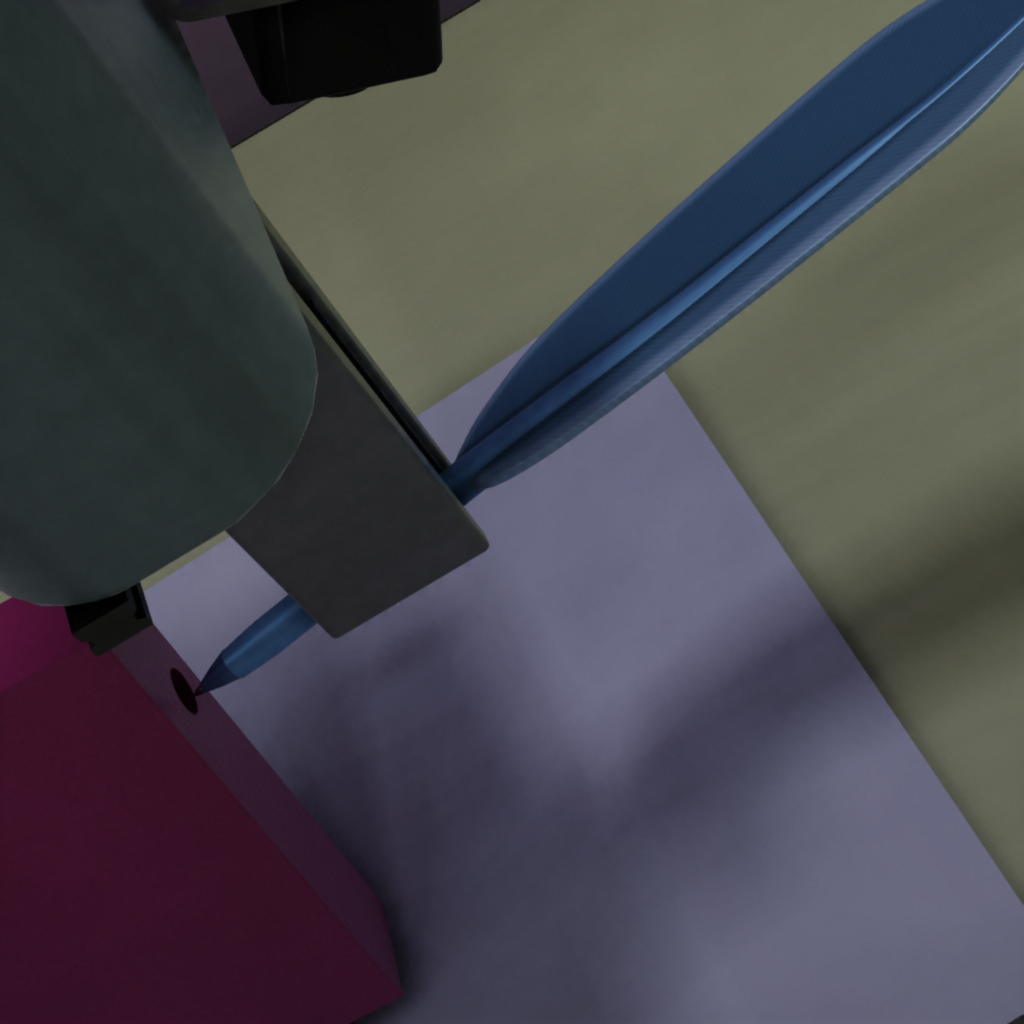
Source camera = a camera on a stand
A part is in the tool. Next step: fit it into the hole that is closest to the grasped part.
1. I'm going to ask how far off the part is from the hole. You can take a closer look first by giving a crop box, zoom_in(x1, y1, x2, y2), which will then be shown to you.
zoom_in(110, 580, 390, 860)
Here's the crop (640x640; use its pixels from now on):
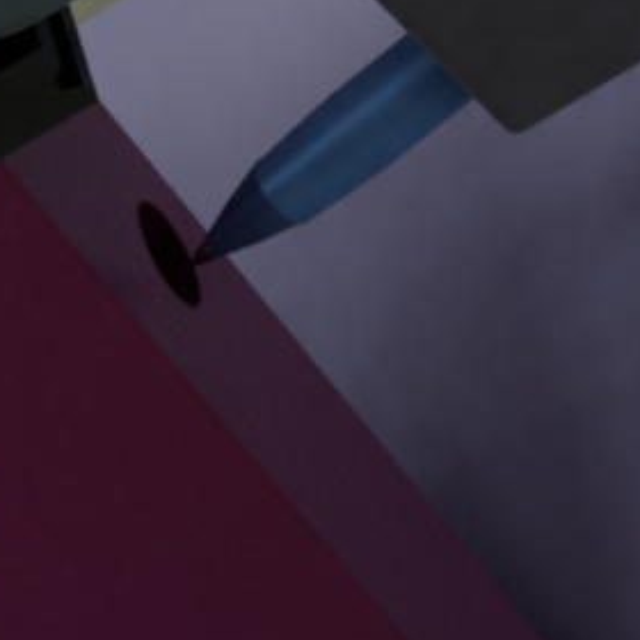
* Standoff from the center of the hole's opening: 2.6 mm
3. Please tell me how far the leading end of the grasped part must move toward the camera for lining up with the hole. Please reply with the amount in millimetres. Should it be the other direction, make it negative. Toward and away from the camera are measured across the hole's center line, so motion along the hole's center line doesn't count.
-4.6
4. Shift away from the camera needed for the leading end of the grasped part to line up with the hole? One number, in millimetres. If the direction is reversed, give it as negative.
4.6
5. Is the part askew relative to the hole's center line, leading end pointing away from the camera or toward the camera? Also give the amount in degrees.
Away, 7 deg
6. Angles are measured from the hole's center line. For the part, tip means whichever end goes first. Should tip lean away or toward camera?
toward
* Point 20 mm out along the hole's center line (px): (400,130)
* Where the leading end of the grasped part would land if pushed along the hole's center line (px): (163,279)
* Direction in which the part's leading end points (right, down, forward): [-0.76, 0.61, 0.22]
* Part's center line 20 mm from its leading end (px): (391,101)
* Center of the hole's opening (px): (169,254)
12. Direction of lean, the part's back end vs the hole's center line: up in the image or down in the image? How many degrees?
Up, 10 deg
